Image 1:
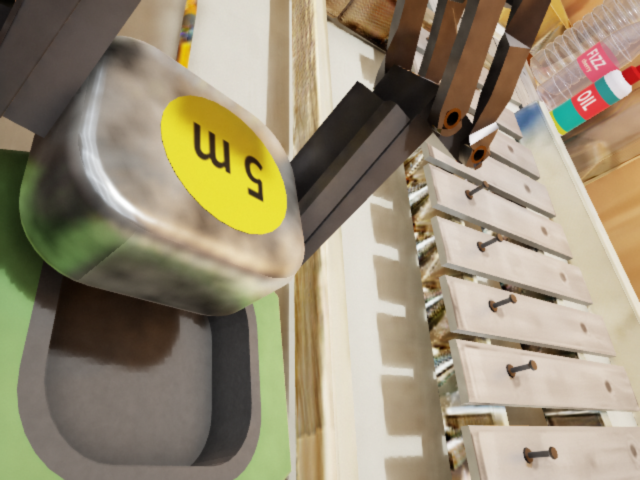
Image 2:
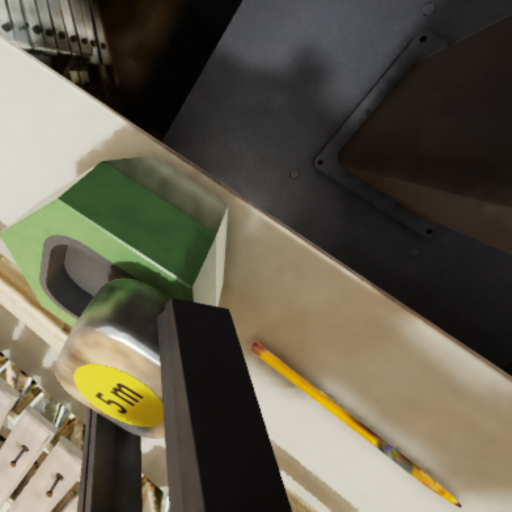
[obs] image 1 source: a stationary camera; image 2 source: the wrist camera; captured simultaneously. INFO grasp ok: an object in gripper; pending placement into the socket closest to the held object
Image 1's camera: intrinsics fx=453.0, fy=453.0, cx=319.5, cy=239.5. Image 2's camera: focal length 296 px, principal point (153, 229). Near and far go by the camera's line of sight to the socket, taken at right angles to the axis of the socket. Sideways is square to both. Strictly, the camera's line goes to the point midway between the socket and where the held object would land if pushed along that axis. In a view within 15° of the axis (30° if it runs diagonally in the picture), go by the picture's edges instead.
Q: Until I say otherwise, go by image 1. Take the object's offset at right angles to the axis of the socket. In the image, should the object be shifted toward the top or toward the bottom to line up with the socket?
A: Toward the bottom
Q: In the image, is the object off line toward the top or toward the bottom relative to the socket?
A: Toward the top
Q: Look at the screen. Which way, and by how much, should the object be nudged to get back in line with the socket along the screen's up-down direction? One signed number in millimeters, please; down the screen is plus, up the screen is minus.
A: +34.1 mm
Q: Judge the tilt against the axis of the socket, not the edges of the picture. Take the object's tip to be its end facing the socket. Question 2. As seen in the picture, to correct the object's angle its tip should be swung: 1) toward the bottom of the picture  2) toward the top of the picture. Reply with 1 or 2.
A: 2
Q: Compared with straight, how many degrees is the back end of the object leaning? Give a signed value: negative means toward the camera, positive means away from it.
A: -7°
